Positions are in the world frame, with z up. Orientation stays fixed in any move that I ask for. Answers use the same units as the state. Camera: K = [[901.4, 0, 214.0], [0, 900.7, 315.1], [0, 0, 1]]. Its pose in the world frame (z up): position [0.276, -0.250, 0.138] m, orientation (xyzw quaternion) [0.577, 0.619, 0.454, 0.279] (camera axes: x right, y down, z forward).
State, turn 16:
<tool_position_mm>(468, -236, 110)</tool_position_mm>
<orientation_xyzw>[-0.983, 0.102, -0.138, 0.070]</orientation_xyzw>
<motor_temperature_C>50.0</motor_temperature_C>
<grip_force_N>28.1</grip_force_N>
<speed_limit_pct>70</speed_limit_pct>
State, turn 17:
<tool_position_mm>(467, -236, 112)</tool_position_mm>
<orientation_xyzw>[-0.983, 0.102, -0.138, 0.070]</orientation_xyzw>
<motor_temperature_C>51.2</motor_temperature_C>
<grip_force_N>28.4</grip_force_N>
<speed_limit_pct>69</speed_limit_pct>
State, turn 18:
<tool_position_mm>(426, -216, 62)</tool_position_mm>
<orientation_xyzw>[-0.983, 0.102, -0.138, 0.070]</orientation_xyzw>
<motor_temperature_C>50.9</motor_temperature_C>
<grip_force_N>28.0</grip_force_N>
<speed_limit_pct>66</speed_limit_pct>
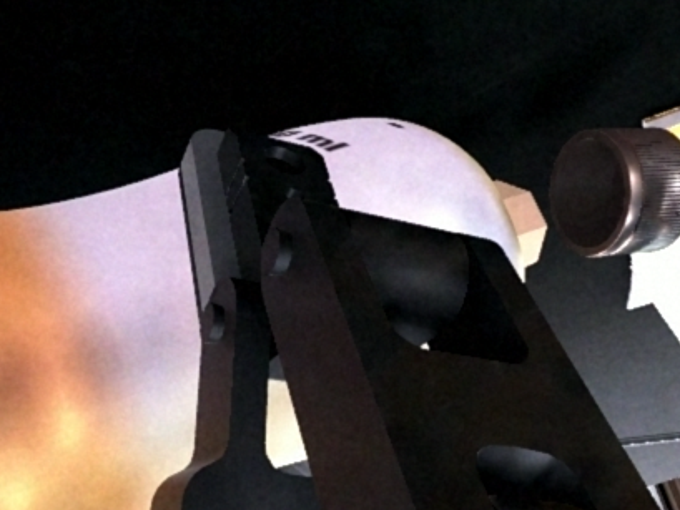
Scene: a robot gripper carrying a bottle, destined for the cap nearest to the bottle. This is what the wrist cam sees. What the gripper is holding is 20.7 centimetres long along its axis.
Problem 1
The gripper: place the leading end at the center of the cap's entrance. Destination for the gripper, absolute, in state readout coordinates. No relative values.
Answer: (405, -205, 66)
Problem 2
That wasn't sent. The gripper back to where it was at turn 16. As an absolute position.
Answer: (468, -236, 110)
